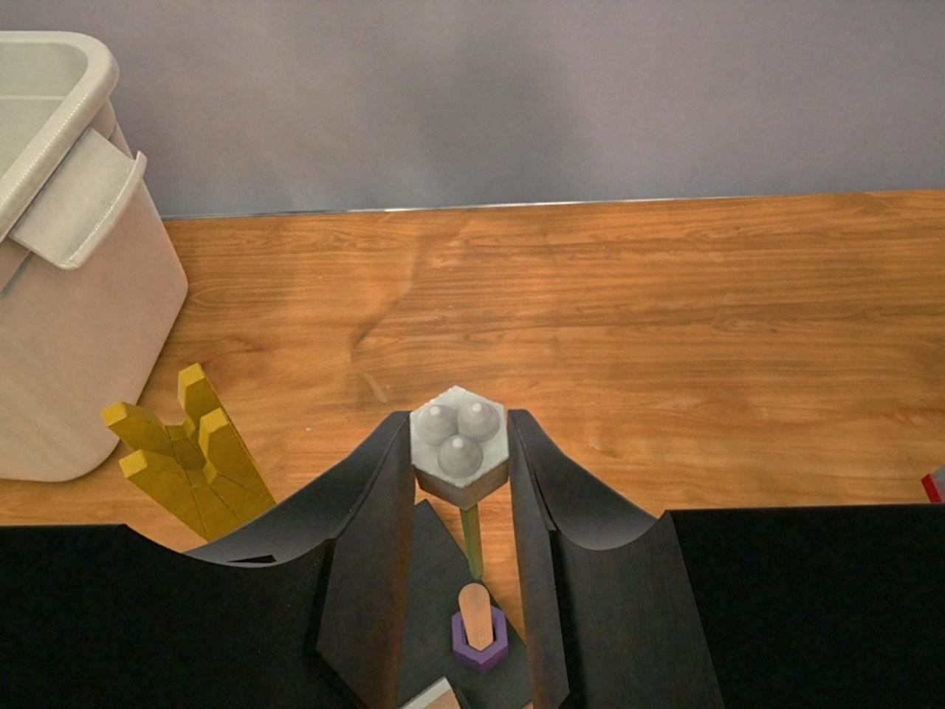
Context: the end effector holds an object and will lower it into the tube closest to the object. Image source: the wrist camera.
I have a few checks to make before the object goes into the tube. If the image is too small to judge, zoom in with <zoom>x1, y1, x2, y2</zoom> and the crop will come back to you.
<zoom>440, 520, 540, 620</zoom>
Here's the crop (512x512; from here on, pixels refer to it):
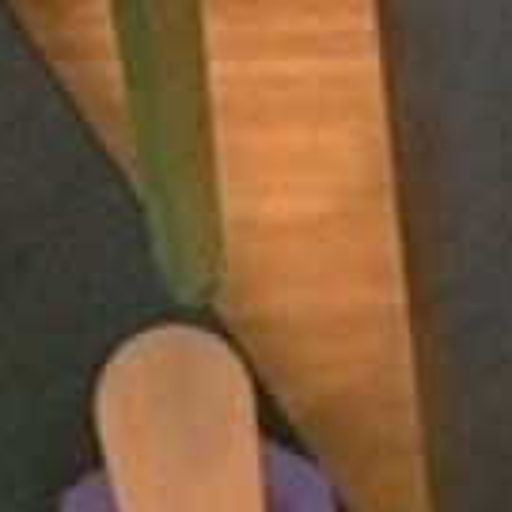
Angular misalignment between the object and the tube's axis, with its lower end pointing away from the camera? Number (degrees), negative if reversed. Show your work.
Lower end at [192, 278]
50 mm back along its center line: [171, 121]
If it were straight, that would be at [159, 28]
The difference has a component of 92.1 px toward the camera
At about 15.47 px/mm, that's 92.1 / 15.47 = 6.0 mm
Its top leans asin(6.0 / 50) = 7° that way, so its lower end points away from the camera
Final answer: 7
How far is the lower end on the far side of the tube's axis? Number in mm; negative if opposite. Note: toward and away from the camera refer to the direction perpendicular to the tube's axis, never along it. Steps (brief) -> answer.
Lower end at [192, 278], tube at [174, 405]
Gap along the axis ≈ 24.0 mm
Pushed straight in, it lands at [205, 372]
Its miss has a component of 27.5 px away from the camera
Scale that way ≈ 12.67 px/mm
Offset = 27.5 / 12.67 = 2.2 mm
Final answer: 2.2
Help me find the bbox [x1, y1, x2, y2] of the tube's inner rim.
[109, 338, 240, 473]
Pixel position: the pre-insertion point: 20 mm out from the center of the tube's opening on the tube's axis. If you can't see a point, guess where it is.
[162, 329]
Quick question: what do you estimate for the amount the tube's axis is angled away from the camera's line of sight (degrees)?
16
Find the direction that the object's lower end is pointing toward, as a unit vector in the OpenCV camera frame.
[0.03, 0.49, 0.87]
